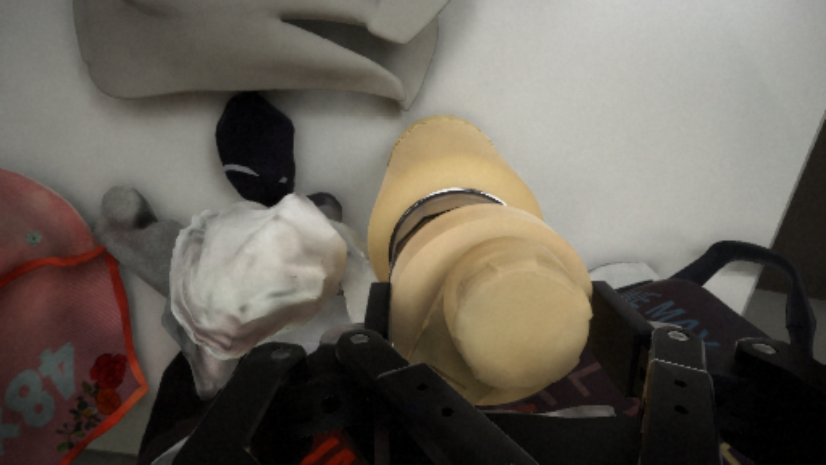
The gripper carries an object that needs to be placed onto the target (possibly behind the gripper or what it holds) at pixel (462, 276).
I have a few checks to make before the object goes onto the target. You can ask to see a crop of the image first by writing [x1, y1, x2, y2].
[330, 110, 650, 430]
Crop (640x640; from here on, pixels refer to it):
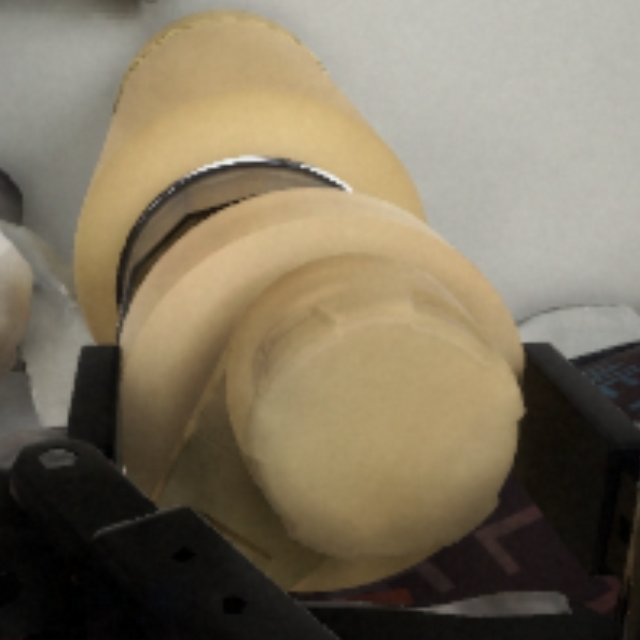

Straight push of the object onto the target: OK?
No. Tilt the object's rear end 4° left, pivoting on its leading end. Shift the object 6.0 mm left and 4.0 mm away from the camera. Then slide it straight on.
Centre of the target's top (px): [263, 334]
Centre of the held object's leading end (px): [301, 367]
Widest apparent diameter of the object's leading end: 373 px
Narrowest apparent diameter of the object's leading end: 335 px
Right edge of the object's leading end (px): [484, 325]
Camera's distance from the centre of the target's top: 20.6 cm
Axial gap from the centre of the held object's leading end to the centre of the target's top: 26.2 mm
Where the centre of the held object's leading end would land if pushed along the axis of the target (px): [287, 312]
